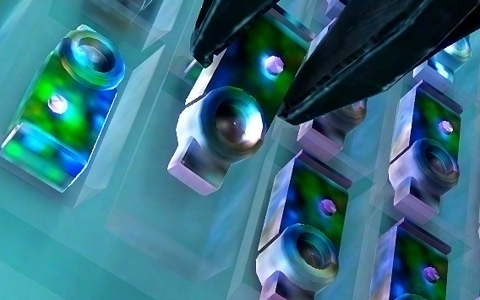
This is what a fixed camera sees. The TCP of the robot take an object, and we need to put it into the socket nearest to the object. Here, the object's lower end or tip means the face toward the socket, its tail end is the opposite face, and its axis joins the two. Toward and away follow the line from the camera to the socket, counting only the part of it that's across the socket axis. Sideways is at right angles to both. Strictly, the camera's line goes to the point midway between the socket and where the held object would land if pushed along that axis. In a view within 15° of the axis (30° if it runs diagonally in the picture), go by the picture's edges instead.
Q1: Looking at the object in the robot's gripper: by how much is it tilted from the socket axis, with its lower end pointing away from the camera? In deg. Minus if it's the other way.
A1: +21
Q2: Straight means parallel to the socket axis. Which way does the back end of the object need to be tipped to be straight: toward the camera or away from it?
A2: The back end needs to be tipped away from the camera.
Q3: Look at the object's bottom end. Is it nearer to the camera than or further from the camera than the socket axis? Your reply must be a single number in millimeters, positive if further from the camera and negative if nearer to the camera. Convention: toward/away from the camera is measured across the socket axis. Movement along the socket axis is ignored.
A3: +1
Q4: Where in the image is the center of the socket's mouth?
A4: (201, 155)
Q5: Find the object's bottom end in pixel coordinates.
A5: (225, 104)
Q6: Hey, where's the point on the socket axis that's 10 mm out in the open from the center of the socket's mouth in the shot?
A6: (233, 121)
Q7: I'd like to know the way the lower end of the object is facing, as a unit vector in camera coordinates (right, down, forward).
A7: [-0.48, 0.22, 0.85]
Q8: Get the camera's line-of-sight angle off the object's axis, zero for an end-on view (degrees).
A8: 33 degrees
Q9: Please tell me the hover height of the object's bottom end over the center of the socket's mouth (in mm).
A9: 10 mm
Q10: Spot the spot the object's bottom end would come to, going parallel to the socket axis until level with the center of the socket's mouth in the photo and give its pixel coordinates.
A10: (192, 140)
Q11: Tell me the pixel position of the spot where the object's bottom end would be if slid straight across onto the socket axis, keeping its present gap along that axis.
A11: (235, 120)
